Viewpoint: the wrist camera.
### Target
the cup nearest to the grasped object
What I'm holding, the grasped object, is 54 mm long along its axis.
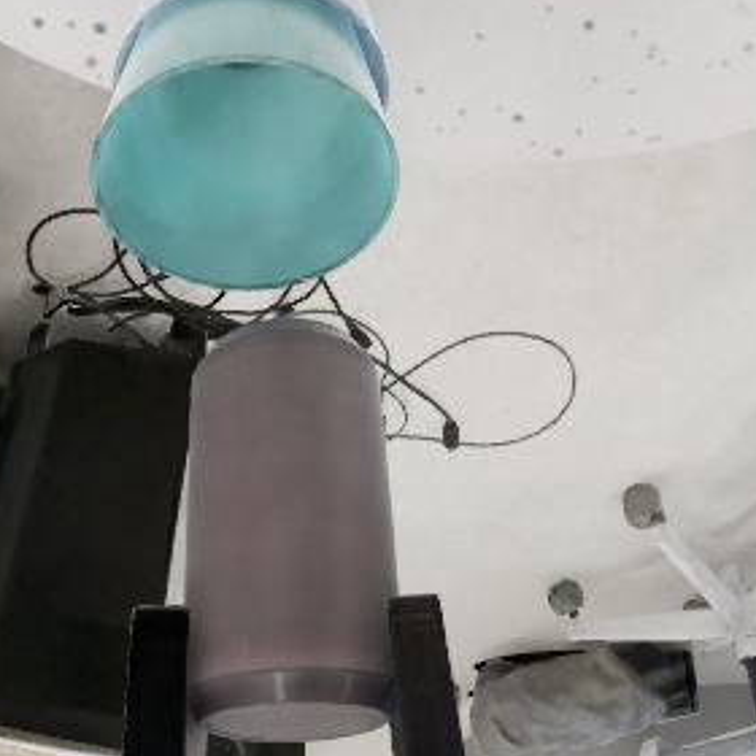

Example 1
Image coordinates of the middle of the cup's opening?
[244, 186]
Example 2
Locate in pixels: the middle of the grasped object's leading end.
[285, 365]
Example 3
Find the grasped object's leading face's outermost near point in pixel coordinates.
[286, 314]
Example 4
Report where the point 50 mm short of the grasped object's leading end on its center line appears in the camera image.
[293, 695]
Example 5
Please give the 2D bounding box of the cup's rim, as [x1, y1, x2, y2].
[98, 61, 391, 287]
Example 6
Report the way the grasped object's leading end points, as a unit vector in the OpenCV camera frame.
[0.01, -0.79, 0.62]
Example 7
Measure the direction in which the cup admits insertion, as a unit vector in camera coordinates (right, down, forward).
[0.03, -0.73, 0.68]
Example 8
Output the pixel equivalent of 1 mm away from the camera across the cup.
5.0
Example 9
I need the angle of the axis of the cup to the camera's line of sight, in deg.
39 degrees
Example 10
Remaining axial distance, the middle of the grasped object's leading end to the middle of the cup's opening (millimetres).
22 mm
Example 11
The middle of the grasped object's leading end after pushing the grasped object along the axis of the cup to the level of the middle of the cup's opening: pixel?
[283, 262]
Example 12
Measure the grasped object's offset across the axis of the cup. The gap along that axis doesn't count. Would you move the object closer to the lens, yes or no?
Yes
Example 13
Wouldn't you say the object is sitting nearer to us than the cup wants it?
No
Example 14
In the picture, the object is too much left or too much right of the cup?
Too much right
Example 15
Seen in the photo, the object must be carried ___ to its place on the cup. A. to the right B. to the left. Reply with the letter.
B
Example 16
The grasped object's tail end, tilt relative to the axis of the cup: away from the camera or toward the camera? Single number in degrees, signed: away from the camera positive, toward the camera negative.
5
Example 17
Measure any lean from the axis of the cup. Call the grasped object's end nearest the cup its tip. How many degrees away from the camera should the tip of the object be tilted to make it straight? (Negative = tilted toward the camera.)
5°
